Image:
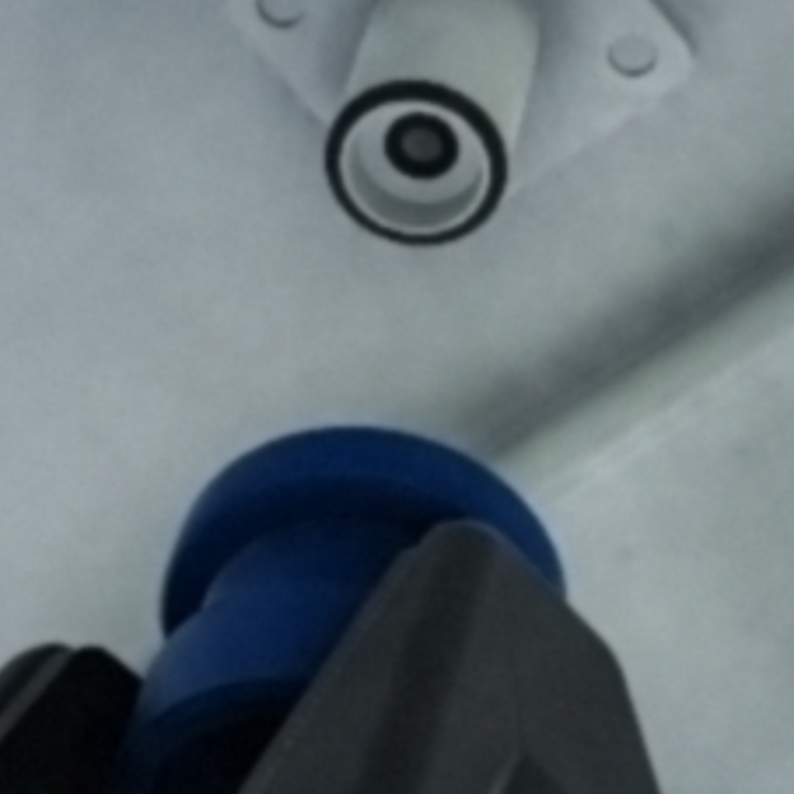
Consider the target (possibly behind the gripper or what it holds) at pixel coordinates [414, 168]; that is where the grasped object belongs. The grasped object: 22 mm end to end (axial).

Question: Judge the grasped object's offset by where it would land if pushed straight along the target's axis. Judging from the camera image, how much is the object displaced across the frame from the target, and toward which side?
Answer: 2.9 mm toward the right
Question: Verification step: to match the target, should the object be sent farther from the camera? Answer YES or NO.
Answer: YES
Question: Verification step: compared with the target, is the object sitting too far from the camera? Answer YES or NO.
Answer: NO
